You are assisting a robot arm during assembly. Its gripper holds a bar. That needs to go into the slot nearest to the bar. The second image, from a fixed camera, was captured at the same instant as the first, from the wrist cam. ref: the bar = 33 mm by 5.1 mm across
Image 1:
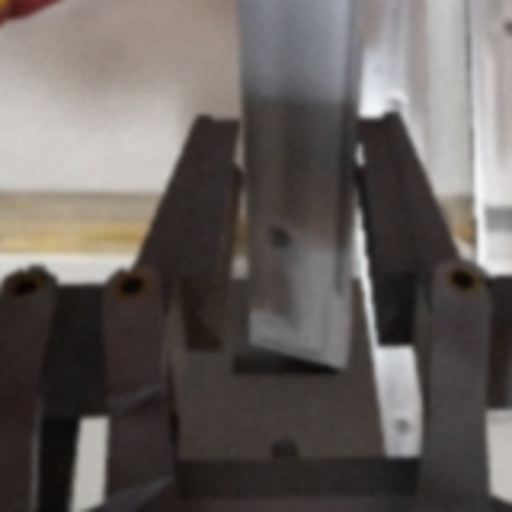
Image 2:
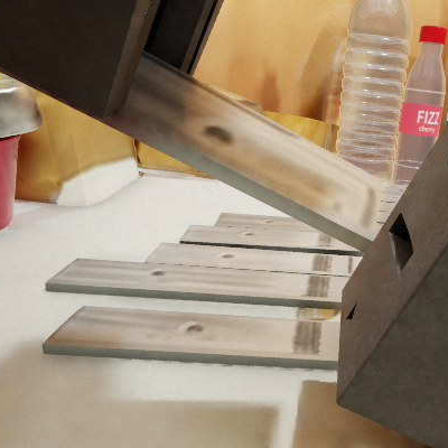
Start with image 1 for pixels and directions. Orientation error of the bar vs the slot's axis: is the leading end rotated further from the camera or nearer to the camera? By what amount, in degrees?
1° nearer
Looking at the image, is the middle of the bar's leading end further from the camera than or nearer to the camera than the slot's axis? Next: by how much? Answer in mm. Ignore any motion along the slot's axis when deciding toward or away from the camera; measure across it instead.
2.0 mm nearer
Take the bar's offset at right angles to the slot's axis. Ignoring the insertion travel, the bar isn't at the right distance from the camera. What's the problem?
It's too close to the camera.
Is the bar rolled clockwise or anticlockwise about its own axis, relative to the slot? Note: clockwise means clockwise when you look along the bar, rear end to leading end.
Clockwise
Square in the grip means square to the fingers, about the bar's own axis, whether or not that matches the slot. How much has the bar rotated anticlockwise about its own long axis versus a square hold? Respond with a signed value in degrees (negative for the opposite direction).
-17
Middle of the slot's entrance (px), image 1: [284, 364]
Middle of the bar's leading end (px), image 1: [298, 350]
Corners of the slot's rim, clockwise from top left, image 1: [232, 353], [337, 353], [338, 375], [230, 375]
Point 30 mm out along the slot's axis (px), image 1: [286, 299]
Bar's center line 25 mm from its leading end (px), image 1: [298, 293]
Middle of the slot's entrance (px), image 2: [399, 239]
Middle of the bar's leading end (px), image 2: [375, 213]
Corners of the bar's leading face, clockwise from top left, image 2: [383, 179], [374, 241], [365, 253], [376, 191]
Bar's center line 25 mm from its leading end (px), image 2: [299, 173]
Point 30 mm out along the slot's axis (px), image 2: [310, 189]
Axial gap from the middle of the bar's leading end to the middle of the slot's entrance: 9.6 mm
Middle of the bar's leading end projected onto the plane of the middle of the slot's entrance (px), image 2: [402, 228]
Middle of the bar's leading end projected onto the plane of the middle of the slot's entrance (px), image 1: [298, 370]
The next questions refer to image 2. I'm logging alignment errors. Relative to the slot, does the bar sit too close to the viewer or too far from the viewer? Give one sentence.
It sits too far from the viewer.
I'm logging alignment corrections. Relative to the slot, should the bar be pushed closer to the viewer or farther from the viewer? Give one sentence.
It should be pushed closer to the viewer.
